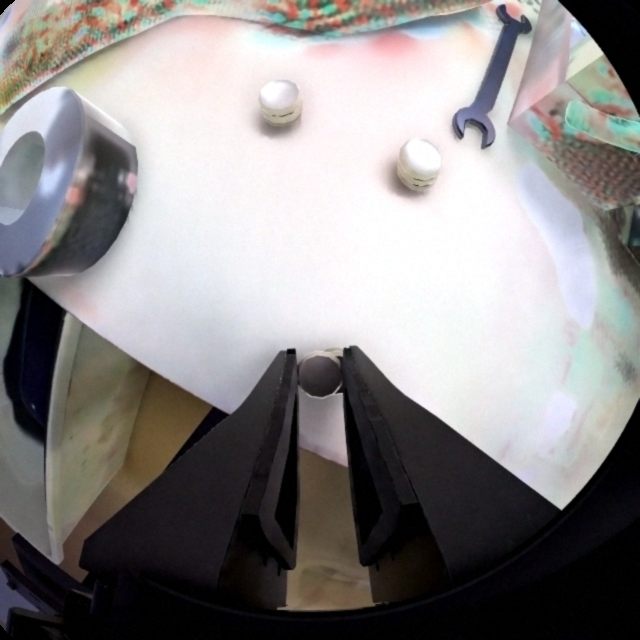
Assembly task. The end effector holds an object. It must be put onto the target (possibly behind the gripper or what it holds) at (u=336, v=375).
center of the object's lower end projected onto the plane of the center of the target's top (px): (319, 370)
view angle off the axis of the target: 18°
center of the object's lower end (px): (319, 373)
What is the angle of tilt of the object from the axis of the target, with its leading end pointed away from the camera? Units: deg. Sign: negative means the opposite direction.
4
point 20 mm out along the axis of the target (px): (341, 396)
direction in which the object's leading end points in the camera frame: [-0.02, -0.07, 1.00]
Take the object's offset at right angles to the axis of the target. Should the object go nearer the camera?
No
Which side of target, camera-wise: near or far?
Near.
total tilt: 4°
